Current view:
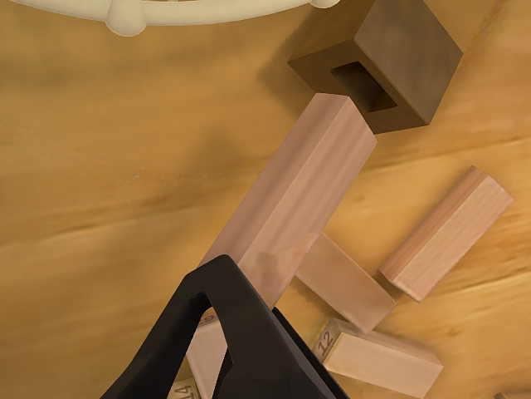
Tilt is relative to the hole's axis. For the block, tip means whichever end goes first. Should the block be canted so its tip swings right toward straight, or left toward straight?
Left
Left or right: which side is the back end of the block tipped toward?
Left
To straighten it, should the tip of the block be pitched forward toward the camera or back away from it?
The tip should be pitched back away from the camera.
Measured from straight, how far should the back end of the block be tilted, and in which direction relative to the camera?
5.0°, toward the camera
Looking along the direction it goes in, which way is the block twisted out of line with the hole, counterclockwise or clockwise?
It's twisted 14.4° clockwise out of line.
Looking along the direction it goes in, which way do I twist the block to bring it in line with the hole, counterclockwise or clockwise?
Twist it 14.4° counterclockwise.
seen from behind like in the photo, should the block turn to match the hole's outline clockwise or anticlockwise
anticlockwise
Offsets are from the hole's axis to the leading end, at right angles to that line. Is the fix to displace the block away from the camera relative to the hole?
Yes
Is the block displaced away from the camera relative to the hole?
No
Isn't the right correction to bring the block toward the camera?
No
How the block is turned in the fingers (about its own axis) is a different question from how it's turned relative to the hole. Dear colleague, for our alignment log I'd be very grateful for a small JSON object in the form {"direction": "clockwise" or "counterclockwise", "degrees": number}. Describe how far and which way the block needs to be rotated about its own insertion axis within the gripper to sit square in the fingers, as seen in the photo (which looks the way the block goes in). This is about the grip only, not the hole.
{"direction": "counterclockwise", "degrees": 8.2}
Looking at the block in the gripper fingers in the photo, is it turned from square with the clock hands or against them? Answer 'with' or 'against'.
with
